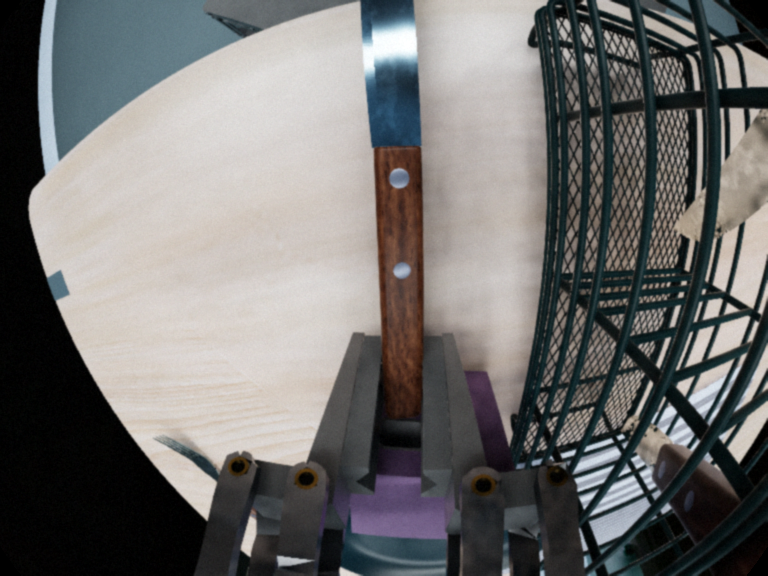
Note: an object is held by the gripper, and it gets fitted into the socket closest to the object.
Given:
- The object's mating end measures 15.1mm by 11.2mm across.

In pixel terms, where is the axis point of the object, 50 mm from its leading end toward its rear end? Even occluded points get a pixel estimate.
x=401, y=301
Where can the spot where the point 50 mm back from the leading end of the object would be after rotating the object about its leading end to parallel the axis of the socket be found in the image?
x=415, y=302
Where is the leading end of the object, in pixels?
x=403, y=412
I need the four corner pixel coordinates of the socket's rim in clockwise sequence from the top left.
x=380, y=419, x=425, y=422, x=426, y=449, x=377, y=445
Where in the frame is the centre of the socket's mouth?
x=402, y=433
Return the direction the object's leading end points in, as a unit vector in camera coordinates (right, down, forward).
[0.04, 0.93, 0.37]
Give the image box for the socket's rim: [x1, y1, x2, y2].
[377, 419, 426, 449]
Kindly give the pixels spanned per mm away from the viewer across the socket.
1.9
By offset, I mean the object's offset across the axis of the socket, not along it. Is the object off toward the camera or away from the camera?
away from the camera
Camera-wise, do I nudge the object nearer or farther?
nearer
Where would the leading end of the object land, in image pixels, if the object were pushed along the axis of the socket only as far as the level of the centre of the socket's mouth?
x=402, y=414
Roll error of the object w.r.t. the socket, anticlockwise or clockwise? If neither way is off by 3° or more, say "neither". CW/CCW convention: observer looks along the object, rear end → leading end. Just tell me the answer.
anticlockwise
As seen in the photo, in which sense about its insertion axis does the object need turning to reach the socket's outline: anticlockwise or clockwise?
clockwise
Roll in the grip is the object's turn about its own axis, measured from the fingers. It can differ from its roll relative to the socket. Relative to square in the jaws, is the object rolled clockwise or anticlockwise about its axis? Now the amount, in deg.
anticlockwise, 7.4°
